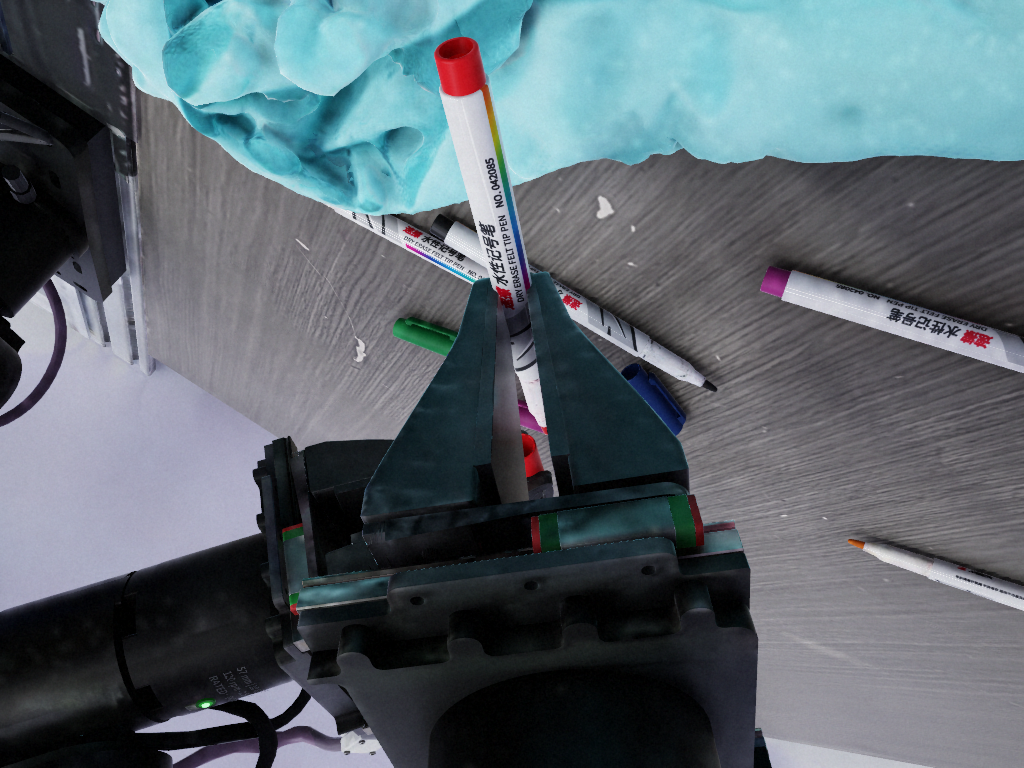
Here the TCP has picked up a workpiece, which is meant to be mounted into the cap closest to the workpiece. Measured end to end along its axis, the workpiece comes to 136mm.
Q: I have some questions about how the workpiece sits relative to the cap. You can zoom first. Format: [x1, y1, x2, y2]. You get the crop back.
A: [470, 340, 630, 500]
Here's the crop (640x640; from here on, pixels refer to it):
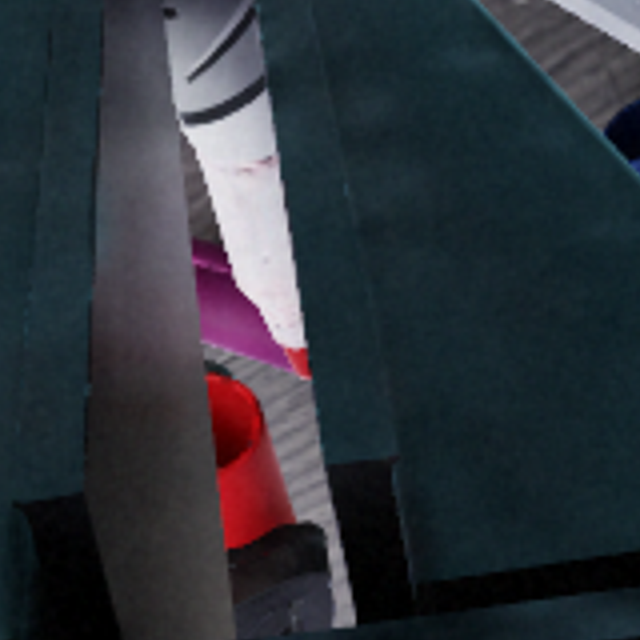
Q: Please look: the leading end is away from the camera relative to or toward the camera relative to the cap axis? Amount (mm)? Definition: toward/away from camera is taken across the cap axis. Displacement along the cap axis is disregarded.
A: 1.2 mm away
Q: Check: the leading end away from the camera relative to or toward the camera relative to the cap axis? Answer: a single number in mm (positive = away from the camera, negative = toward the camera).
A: 1.2
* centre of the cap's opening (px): [199, 424]
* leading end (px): [310, 373]
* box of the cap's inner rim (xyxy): [146, 379, 253, 471]
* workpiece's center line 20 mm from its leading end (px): [277, 235]
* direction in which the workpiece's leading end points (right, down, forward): [0.16, 0.59, 0.79]
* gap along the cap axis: 1.3 mm
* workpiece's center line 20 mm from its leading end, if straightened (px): [276, 233]
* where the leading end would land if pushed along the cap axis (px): [312, 382]
